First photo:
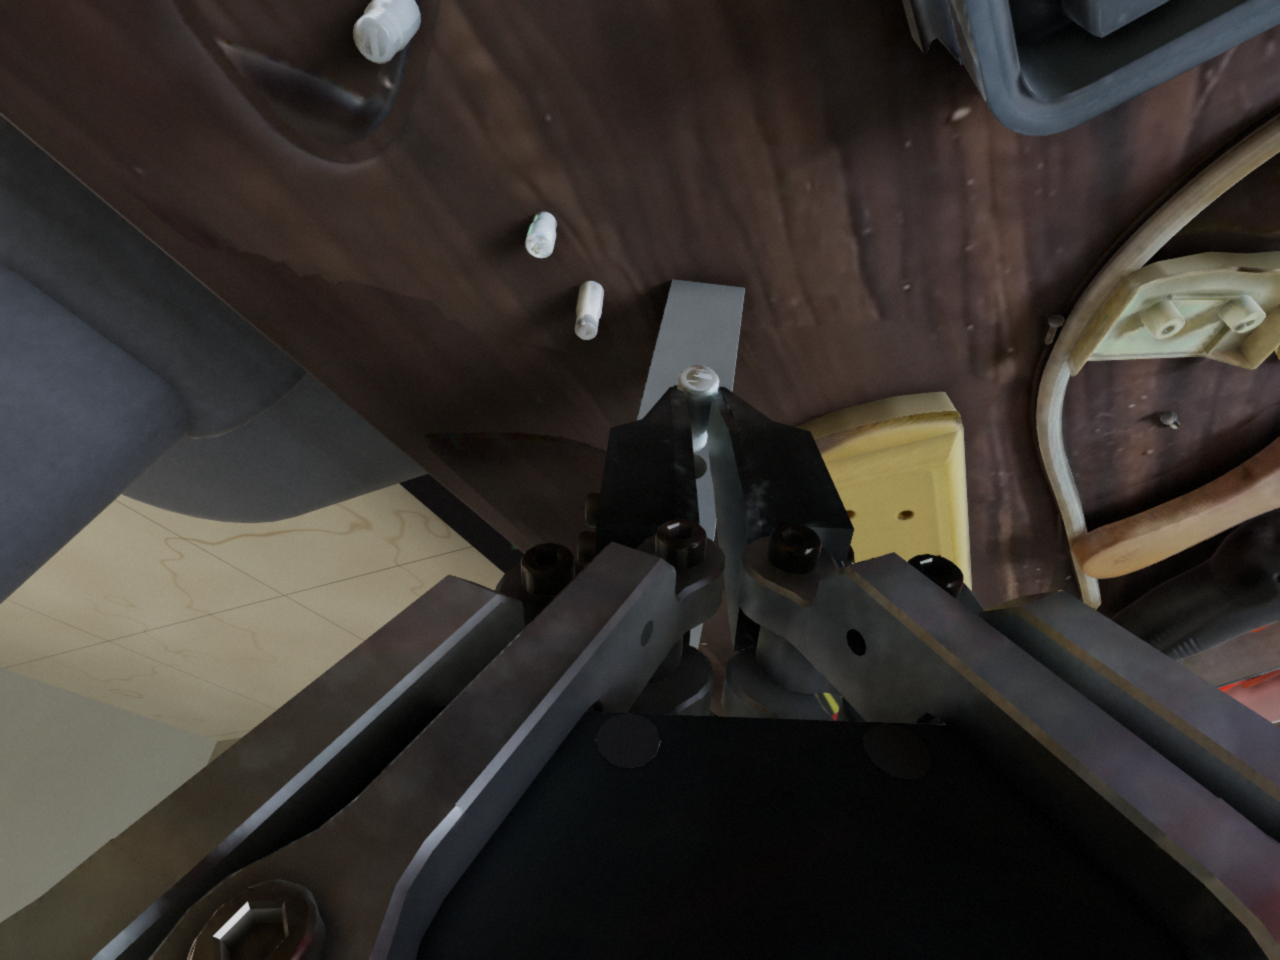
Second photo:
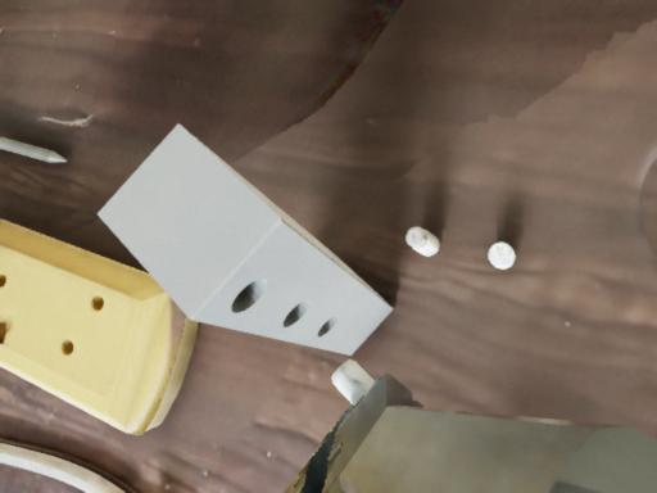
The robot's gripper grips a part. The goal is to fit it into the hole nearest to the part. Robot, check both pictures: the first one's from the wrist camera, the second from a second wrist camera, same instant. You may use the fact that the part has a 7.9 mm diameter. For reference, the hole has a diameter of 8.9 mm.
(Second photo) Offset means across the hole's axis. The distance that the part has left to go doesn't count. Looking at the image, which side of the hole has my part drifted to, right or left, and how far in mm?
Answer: Left, 1.7 mm

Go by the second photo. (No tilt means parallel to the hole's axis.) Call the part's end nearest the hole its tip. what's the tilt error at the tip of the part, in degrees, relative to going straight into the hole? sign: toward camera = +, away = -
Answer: -4°

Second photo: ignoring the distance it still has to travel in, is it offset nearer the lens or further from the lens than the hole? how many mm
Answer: nearer the lens, 9.7 mm

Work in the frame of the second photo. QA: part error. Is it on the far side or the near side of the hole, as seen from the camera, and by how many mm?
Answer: Near side, 9.7 mm

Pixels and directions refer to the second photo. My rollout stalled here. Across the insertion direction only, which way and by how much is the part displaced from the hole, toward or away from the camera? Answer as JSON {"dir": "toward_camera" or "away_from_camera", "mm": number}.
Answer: {"dir": "toward_camera", "mm": 9.7}
